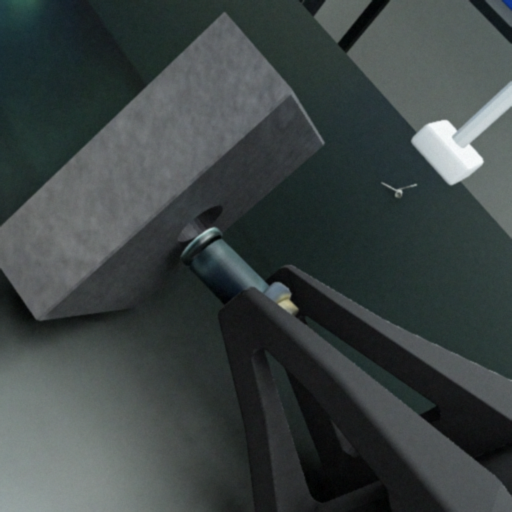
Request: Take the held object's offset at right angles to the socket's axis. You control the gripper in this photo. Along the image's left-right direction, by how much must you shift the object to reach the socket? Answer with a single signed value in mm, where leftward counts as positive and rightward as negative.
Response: -4.0 mm
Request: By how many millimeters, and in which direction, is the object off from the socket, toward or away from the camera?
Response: 2.8 mm away from the camera
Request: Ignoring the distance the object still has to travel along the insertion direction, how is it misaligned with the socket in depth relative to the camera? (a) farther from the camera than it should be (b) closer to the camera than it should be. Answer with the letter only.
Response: a
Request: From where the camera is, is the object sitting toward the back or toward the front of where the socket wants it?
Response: back
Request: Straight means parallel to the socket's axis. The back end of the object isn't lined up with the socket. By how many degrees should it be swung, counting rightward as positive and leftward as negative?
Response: -5°
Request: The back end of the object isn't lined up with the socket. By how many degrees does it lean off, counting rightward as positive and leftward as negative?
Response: +5°
